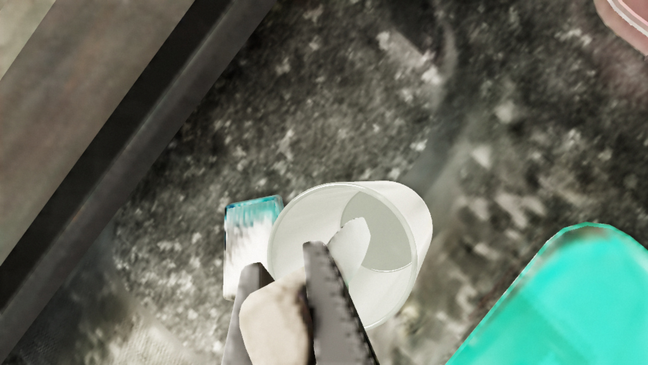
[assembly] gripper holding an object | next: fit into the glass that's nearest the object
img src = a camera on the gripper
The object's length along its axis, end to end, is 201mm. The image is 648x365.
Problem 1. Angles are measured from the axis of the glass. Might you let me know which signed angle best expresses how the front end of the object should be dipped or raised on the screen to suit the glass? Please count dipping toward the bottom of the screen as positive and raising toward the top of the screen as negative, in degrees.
-2°
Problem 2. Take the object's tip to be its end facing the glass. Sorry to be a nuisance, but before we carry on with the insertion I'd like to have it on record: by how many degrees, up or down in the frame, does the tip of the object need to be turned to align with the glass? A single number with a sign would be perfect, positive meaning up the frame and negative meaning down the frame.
+2°
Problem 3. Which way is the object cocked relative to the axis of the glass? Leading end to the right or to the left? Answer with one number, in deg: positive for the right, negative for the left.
-6
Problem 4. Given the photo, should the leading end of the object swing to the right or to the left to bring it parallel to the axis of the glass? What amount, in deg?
right, 6°
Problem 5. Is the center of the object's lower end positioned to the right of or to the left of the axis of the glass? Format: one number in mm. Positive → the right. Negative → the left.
12
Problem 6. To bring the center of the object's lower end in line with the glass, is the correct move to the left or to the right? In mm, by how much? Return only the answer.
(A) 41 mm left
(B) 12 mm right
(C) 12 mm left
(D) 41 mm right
C
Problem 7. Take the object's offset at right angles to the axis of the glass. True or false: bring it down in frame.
True
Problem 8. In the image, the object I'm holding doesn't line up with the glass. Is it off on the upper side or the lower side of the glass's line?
upper
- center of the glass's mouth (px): (339, 258)
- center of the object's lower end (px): (366, 227)
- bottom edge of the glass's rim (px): (339, 330)
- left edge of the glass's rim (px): (271, 256)
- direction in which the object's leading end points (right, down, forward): [0.13, 0.01, 0.99]
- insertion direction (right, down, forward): [0.24, -0.03, 0.97]
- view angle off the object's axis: 5°
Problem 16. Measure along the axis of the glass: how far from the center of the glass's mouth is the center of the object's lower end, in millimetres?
Unclear when looking along the axis: probably 0 to 8 mm. A look from the side would settle it.
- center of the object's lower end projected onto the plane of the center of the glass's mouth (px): (367, 226)
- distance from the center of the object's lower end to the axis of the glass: 19 mm
